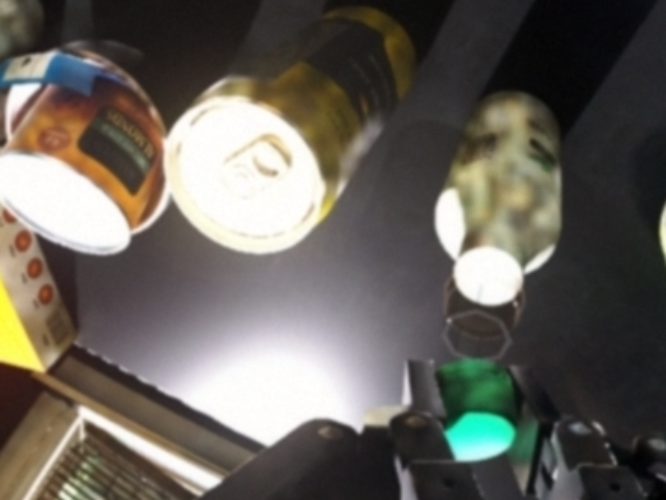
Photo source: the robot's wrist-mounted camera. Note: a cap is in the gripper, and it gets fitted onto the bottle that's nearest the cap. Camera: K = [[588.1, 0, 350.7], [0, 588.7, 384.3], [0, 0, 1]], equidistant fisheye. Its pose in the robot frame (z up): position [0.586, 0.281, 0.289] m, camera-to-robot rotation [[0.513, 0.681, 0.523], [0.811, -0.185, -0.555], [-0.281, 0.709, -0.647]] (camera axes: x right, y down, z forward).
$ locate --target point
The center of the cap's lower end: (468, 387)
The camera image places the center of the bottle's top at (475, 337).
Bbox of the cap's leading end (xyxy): [426, 359, 511, 412]
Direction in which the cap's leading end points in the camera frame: [0.05, -0.78, 0.63]
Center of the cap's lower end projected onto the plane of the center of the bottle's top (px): (473, 364)

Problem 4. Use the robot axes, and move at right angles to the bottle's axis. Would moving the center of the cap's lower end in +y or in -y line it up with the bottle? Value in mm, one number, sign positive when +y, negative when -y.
5

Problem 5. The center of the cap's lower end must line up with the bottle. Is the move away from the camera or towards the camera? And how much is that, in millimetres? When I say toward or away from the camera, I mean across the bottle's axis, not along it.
Towards, 11 mm

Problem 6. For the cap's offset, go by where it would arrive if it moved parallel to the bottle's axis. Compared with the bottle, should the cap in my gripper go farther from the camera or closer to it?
It should go closer to the camera.

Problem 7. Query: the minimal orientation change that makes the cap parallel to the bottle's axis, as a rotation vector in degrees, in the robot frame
[10, -10, 0]

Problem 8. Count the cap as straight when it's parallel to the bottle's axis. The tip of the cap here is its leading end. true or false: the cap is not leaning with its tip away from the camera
true

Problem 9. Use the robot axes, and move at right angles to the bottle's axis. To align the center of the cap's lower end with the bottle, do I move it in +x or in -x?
-x

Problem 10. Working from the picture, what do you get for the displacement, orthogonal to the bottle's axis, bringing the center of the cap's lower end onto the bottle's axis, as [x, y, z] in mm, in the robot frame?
[-9.6, 4.9, 0.0]

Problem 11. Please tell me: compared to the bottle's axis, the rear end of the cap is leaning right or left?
Right

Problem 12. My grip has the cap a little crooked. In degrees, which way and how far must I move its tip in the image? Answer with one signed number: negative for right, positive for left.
-13°
